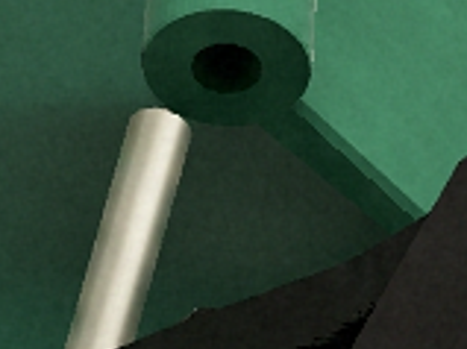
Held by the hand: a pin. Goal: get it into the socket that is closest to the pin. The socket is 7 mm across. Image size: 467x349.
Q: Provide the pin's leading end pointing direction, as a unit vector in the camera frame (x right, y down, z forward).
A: [0.25, -0.76, 0.60]

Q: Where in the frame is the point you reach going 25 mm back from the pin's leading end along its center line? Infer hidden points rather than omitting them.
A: (103, 330)

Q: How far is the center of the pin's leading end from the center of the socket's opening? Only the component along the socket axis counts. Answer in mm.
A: 6.3 mm

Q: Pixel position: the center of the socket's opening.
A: (226, 68)

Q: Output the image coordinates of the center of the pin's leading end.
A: (161, 124)

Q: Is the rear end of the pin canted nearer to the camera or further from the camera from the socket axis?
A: further

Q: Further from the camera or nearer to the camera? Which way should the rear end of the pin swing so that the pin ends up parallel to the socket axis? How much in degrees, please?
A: nearer, 6.8°

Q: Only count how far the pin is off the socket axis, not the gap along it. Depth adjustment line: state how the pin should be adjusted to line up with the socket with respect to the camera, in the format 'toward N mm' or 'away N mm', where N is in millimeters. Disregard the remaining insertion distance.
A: toward 1.9 mm

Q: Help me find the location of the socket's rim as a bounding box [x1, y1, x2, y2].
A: [191, 43, 262, 93]

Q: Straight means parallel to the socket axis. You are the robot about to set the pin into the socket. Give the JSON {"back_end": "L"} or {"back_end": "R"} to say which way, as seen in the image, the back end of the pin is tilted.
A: {"back_end": "L"}

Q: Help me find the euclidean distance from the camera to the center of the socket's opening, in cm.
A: 73.0 cm

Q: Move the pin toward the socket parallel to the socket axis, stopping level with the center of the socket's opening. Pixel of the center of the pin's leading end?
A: (165, 77)
